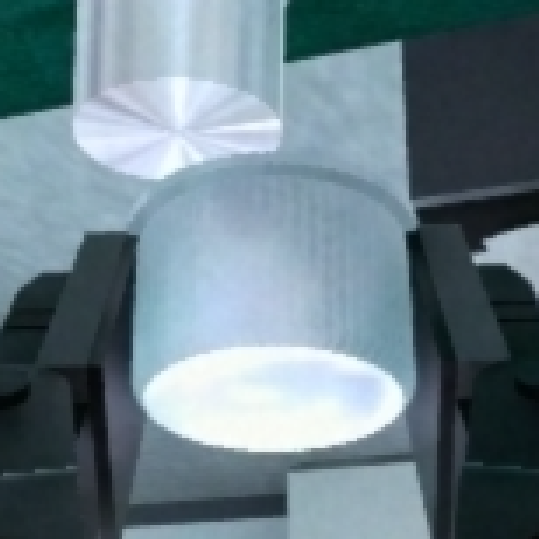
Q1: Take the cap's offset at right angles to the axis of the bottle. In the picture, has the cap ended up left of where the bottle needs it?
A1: No
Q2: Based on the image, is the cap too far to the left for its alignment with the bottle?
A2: No
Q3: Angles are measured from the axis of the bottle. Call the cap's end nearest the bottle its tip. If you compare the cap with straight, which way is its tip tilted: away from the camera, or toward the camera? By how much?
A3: Away from the camera, 7 degrees
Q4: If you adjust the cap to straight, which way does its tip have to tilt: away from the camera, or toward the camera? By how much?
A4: Toward the camera, 7 degrees
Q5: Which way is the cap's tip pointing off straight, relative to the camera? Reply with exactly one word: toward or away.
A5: away
